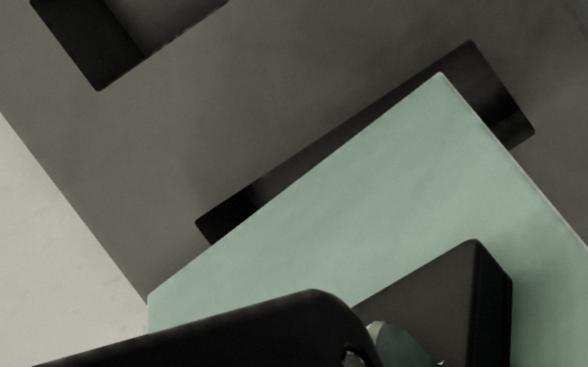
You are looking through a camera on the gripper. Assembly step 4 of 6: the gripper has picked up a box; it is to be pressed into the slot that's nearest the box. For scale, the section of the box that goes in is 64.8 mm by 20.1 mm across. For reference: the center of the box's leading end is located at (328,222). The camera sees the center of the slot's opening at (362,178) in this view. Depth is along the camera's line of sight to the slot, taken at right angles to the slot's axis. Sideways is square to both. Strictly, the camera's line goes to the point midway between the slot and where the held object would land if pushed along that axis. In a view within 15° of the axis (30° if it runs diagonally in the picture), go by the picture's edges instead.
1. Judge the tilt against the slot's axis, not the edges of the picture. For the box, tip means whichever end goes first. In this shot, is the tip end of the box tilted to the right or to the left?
It's tilted to the left.
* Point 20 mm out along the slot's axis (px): (341,215)
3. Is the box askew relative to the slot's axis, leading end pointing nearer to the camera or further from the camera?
Further
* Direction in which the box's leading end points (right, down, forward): [-0.22, -0.17, 0.96]
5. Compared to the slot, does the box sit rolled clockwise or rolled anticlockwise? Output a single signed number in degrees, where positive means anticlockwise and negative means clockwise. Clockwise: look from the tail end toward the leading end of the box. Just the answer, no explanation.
0.6
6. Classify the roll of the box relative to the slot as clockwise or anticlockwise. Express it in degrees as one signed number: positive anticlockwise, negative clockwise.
0.6
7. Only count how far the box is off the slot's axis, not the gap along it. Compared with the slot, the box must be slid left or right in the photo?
Right
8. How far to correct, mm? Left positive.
-1 mm
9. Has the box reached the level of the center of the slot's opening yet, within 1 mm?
No
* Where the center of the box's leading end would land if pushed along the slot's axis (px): (349,185)
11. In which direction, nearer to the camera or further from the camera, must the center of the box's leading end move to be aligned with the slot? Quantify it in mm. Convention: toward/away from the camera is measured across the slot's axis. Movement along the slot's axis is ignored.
3 mm nearer
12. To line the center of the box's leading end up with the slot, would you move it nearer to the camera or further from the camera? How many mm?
3 mm nearer
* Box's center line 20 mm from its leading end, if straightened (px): (302,266)
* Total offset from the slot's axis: 3 mm
